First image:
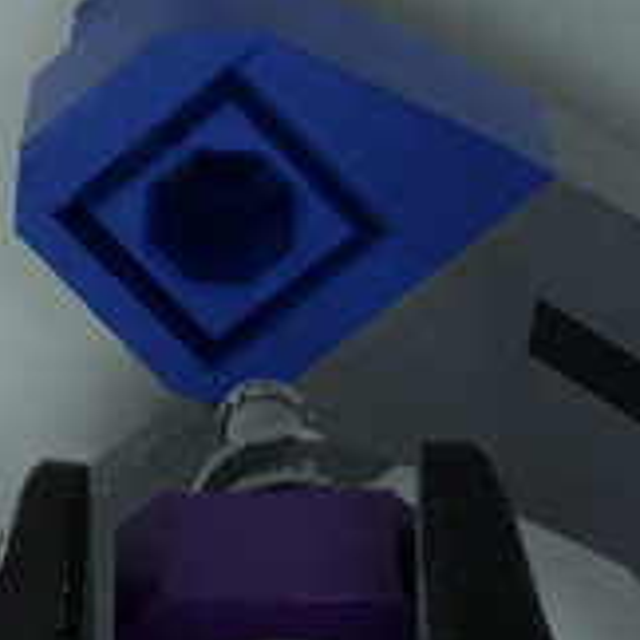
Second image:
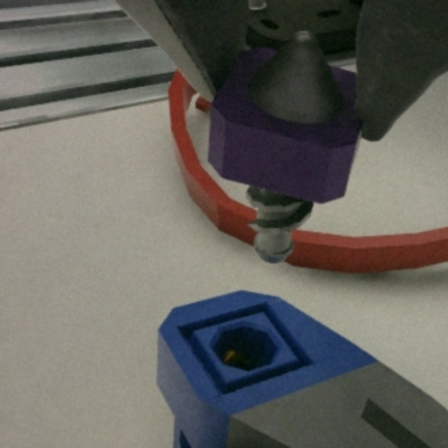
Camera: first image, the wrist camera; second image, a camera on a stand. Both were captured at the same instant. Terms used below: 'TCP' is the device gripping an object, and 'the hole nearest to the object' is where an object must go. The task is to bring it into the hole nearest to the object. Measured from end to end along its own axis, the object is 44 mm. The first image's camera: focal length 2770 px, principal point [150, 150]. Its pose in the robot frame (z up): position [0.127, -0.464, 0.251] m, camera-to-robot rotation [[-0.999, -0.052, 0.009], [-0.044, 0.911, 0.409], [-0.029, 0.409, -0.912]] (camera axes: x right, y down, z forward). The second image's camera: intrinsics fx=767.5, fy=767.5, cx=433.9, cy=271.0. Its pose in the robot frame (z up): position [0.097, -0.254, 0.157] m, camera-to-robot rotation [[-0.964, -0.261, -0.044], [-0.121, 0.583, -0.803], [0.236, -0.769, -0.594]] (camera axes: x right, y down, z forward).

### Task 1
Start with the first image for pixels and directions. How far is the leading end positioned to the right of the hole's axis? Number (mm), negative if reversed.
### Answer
3.0
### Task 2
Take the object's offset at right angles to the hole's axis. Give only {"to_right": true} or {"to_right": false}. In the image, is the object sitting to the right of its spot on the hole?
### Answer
{"to_right": true}
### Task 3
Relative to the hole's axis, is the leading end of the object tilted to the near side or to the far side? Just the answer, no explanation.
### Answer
Near side
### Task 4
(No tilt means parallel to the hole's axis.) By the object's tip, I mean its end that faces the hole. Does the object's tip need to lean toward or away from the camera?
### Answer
It needs to lean away from the camera.
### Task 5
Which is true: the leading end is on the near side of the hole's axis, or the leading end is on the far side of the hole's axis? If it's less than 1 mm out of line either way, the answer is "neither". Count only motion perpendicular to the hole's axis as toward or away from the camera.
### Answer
Far side
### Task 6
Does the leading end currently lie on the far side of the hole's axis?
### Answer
Yes
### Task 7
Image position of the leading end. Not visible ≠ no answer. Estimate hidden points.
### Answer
[262, 404]
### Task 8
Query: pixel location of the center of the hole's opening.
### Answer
[224, 223]
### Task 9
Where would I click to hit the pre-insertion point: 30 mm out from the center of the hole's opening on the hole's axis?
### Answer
[221, 401]
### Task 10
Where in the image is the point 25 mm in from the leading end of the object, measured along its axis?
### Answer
[275, 629]
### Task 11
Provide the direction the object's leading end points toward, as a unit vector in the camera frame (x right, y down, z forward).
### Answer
[0.00, -0.52, 0.85]
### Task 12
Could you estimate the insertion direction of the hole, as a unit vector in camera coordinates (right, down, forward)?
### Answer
[0.03, -0.41, 0.91]
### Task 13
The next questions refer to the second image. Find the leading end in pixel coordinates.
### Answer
[272, 253]
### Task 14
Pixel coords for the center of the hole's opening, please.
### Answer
[246, 345]
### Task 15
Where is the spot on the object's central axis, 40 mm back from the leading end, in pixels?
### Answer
[302, 59]
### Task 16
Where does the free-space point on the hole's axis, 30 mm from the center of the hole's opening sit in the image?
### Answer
[261, 225]
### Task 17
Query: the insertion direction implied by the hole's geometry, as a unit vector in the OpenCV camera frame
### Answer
[-0.24, 0.77, 0.59]
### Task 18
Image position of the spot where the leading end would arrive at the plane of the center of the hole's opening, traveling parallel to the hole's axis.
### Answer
[257, 356]
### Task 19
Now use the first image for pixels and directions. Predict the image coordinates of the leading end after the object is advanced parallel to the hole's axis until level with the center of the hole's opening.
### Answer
[260, 249]
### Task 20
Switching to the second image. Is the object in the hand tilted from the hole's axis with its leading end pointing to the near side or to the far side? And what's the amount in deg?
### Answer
Far side, 7°
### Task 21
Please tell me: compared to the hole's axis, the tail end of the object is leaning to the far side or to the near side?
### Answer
Near side
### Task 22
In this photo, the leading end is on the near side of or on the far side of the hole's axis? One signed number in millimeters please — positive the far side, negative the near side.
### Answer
-2.8
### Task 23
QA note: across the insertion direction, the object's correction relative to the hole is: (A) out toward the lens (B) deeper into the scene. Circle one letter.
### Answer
B
